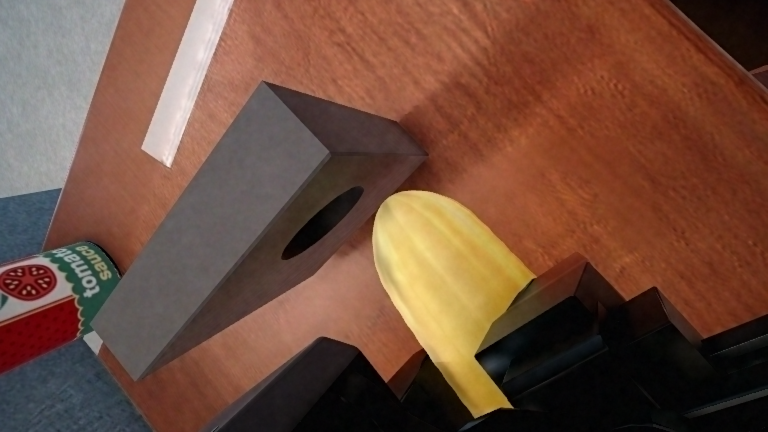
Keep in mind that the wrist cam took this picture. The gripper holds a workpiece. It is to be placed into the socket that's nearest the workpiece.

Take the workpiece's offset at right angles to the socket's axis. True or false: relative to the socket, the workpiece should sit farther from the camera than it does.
True
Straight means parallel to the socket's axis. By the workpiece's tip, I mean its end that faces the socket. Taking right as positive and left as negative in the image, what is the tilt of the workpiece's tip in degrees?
3°
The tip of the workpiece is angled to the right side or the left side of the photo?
It is angled to the right side.
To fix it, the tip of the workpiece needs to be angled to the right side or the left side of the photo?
It needs to be angled to the left side.
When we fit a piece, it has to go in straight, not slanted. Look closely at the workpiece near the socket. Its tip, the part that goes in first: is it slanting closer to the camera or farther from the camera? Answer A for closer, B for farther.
B
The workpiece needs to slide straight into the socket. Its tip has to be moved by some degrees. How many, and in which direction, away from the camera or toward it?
2 degrees, toward the camera.
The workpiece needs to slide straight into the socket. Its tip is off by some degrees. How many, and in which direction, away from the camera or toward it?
2 degrees, away from the camera.
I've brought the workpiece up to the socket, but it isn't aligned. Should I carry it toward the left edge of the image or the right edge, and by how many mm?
The left edge, 16 mm
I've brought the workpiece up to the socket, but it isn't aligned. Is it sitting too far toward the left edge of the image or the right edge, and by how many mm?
The right edge, 16 mm
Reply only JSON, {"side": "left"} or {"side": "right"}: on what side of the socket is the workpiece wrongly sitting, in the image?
{"side": "right"}
